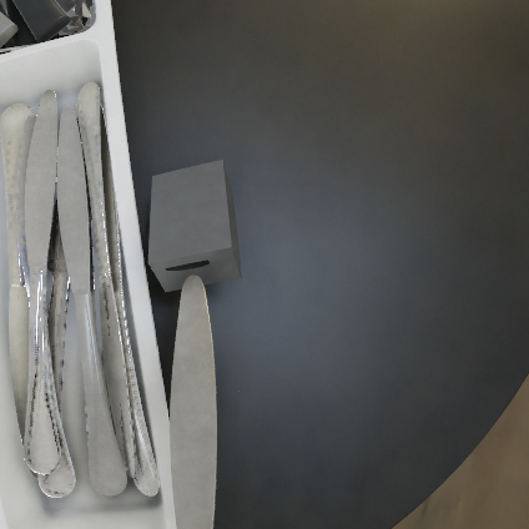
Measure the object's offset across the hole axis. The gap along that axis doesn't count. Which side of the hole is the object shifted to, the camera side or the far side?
The far side, 2.7 mm.

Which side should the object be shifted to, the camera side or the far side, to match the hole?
The camera side, 2.7 mm.

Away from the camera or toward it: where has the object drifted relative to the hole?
Away from it

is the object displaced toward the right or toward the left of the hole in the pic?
toward the right

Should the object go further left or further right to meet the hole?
left

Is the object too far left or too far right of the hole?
right

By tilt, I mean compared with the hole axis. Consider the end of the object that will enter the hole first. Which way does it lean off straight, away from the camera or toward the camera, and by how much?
Toward the camera, 8.7°

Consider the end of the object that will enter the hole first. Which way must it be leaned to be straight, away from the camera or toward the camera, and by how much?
Away from the camera, 8.7°

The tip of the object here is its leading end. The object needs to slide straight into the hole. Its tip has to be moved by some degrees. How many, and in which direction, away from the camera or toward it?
8.7 degrees, away from the camera.
